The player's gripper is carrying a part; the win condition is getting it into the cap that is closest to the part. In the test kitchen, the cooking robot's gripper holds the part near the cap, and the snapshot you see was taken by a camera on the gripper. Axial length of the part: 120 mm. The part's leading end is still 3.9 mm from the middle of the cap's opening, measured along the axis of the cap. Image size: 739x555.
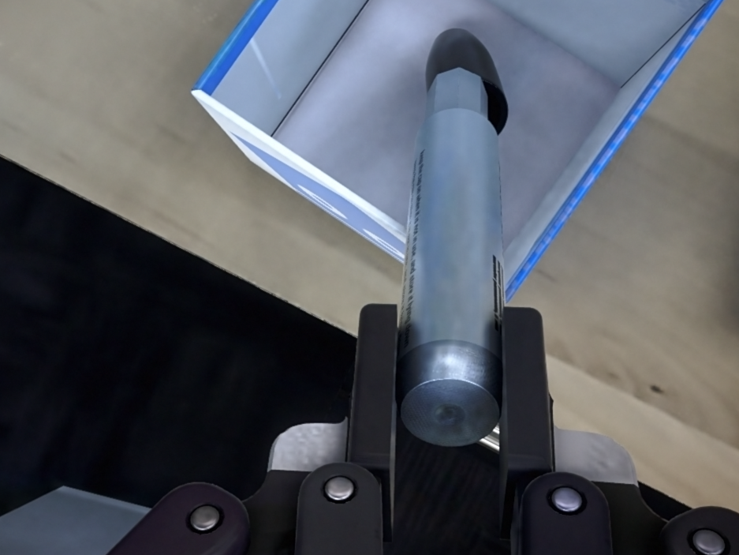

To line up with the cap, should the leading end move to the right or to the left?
Right
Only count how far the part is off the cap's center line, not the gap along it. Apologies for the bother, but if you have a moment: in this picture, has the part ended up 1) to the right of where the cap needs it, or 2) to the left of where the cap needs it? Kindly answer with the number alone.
2
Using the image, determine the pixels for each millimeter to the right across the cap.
3.6
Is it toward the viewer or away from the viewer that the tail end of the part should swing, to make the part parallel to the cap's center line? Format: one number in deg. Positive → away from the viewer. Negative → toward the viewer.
-2.2
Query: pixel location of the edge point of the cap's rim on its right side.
(500, 107)
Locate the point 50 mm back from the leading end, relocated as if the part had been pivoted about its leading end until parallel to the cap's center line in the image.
(475, 185)
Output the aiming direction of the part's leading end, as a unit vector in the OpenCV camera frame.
[0.10, -0.64, 0.76]
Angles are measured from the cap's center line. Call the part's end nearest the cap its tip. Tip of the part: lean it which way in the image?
Left
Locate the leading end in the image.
(457, 95)
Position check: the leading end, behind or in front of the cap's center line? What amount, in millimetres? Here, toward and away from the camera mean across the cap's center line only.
In front, 8.6 mm
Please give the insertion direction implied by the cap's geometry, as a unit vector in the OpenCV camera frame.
[0.01, -0.59, 0.81]
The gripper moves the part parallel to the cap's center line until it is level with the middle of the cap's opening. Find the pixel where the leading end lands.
(456, 89)
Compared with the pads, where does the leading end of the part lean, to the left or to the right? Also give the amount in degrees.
Right, 1.2°
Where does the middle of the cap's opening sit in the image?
(469, 115)
